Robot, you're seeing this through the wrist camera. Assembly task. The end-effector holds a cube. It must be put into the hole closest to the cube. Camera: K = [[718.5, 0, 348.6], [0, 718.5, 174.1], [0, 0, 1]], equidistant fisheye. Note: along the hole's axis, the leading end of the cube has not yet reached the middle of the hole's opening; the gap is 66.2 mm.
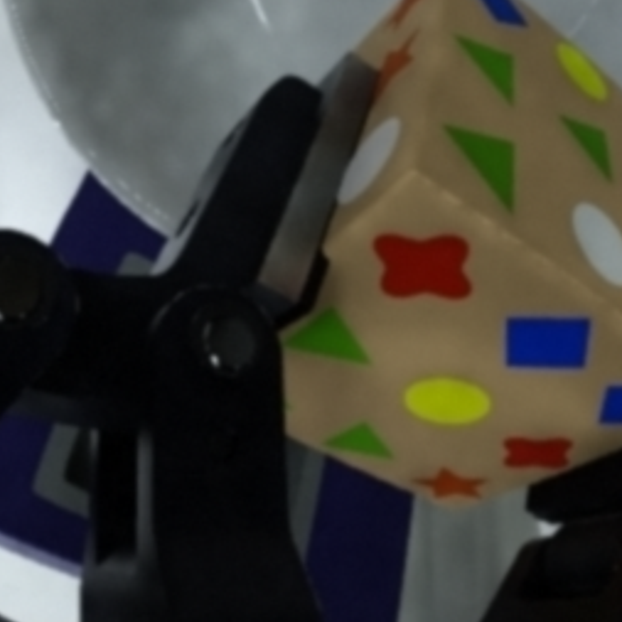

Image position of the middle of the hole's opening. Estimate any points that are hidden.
(206, 418)
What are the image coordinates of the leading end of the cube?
(355, 322)
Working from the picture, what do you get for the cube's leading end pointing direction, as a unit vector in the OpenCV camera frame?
[-0.56, 0.55, 0.62]
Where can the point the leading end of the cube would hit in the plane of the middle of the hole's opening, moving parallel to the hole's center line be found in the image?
(208, 419)
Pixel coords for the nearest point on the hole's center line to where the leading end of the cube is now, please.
(353, 321)
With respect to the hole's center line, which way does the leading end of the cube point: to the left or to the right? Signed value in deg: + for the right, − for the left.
-1
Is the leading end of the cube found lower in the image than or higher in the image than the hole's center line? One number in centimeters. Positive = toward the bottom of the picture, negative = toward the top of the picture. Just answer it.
0.01
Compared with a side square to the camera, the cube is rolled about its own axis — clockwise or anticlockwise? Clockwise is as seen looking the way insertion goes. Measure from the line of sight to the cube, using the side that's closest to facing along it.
Anticlockwise
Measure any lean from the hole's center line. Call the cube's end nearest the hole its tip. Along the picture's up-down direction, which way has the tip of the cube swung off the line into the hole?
Downward
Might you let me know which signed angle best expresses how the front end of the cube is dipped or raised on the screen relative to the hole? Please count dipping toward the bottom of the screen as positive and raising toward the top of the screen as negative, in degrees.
+3°
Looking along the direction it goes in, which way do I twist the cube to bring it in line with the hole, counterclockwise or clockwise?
Twist it 4° counterclockwise.
